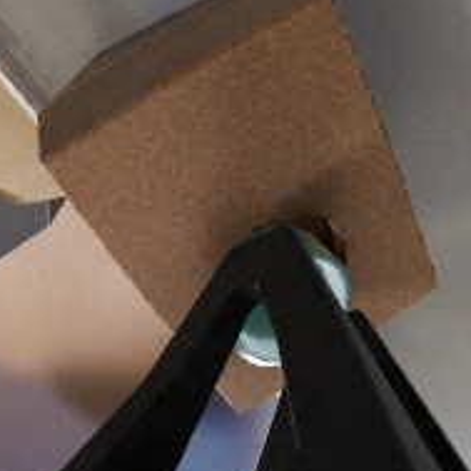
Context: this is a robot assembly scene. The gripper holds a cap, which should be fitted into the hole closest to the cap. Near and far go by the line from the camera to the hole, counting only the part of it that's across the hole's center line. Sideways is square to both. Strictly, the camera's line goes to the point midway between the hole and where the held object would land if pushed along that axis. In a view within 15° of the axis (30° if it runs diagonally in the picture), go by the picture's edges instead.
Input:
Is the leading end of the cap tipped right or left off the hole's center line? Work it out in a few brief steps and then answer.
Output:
Leading end at [270, 284]
10 mm back along its center line: [289, 308]
If it were straight, that would be at [287, 310]
The difference has a component of 3.2 px right
At about 4.9 px/mm, that's 3.2 / 4.9 = 0.7 mm
Its back end leans asin(0.7 / 10) = 4° that way, so its leading end points left
Final answer: Left
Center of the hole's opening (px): [287, 271]
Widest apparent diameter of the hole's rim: 133 px
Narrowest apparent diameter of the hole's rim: 103 px
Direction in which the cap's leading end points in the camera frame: [-0.38, -0.41, 0.83]
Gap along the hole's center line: 2.7 mm
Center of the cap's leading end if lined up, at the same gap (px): [292, 278]
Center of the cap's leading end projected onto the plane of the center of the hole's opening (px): [265, 278]
